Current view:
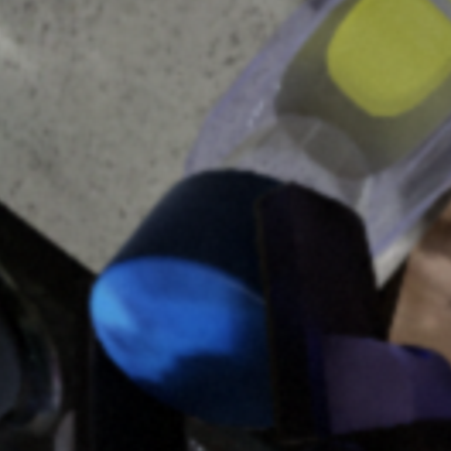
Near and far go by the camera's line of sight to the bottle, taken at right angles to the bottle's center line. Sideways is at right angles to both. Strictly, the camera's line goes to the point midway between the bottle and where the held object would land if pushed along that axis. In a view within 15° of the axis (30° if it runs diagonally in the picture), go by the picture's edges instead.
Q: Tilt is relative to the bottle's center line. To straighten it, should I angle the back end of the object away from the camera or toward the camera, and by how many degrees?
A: Toward the camera, 10 degrees
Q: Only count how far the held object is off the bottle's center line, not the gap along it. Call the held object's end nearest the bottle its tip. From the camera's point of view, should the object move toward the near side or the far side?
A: Toward the far side.
